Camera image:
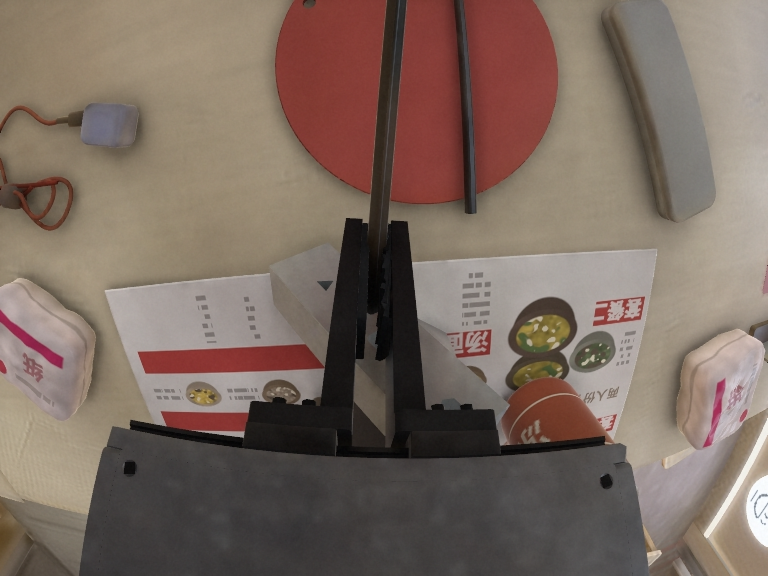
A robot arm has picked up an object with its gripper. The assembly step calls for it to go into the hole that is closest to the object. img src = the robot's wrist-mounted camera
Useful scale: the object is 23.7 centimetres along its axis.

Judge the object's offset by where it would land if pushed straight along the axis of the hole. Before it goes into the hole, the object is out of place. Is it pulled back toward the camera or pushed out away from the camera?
Pushed out
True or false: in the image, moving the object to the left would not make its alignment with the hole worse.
False
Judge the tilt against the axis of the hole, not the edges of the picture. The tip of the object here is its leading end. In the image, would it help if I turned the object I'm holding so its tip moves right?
No
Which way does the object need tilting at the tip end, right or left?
Left
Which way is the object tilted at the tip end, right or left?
Right
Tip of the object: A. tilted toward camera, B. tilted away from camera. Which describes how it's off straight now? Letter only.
A
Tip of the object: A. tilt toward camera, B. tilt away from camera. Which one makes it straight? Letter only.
B
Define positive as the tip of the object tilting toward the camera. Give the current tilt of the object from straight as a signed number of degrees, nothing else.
7.5
